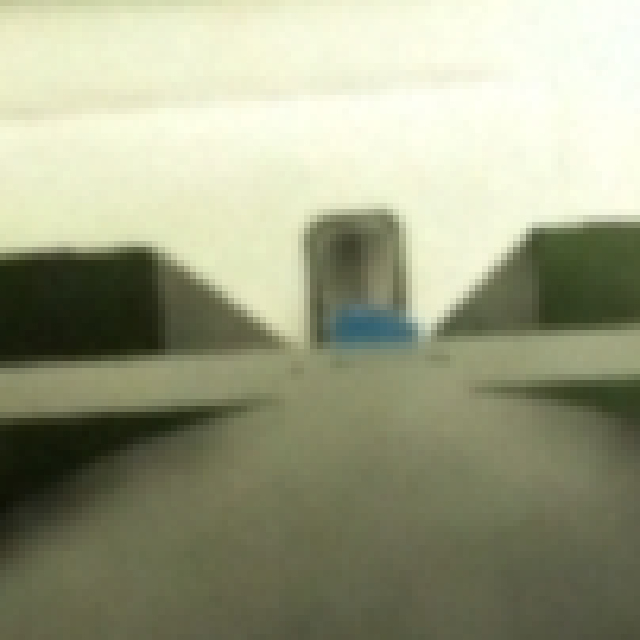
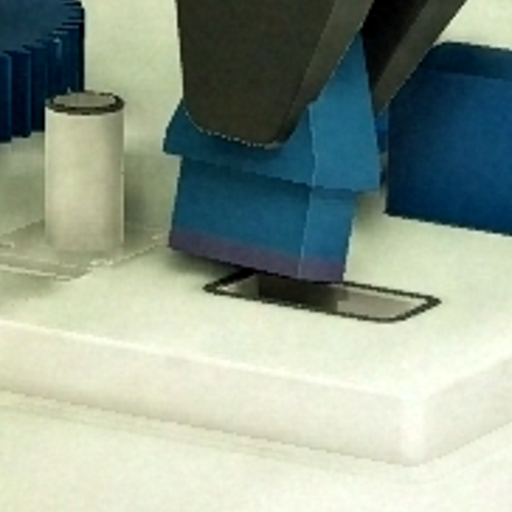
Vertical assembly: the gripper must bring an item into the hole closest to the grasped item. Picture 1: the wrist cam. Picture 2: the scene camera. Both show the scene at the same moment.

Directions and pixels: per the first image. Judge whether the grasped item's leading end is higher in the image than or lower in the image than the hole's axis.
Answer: Lower
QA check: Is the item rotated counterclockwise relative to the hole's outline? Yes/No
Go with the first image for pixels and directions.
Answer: No
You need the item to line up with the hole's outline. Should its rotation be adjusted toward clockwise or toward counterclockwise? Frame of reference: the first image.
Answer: It should be adjusted toward counterclockwise.
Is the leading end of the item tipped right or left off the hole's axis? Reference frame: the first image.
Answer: Right
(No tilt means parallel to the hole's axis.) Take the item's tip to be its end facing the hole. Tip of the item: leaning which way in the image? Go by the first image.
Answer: Right
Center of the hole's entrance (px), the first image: (359, 310)
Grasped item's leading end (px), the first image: (363, 381)
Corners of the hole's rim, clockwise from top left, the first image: (321, 233), (385, 226), (395, 384), (333, 393)
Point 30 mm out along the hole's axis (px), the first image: (435, 386)
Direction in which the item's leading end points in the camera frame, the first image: [-0.14, -0.26, 0.95]
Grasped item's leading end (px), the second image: (254, 265)
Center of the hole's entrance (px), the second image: (321, 294)
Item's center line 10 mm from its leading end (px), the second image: (270, 168)
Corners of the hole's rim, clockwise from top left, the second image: (219, 288), (258, 271), (425, 300), (386, 318)
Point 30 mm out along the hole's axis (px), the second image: (325, 3)
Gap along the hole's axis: 1.6 mm
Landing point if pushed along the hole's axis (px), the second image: (254, 281)
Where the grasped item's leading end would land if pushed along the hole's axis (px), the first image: (359, 377)
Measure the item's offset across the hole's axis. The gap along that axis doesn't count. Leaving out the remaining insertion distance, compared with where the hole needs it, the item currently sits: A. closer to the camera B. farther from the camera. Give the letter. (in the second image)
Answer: B
